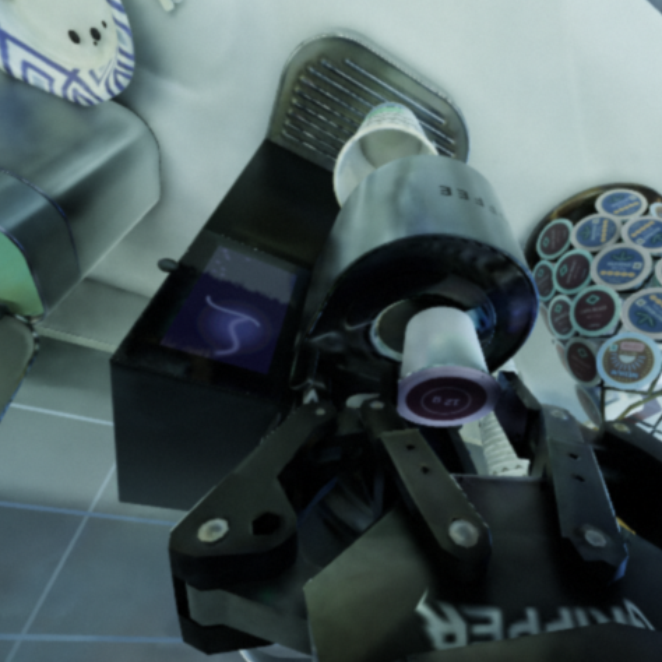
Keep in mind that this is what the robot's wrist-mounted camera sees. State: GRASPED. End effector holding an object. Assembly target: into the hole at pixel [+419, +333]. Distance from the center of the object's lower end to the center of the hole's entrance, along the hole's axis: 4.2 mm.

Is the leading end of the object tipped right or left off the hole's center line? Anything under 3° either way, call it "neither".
neither
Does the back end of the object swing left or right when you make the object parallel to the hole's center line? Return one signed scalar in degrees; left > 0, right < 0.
-1.0
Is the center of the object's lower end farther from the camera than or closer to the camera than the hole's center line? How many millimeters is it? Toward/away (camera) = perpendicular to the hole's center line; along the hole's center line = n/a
5.9 mm closer
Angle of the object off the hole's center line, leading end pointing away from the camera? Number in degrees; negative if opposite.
0.4
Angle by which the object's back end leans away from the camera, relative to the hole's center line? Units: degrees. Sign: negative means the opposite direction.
-0.4
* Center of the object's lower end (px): [439, 330]
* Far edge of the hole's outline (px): [423, 363]
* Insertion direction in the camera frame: [0.00, -0.73, 0.69]
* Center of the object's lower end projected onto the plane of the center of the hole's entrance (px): [438, 324]
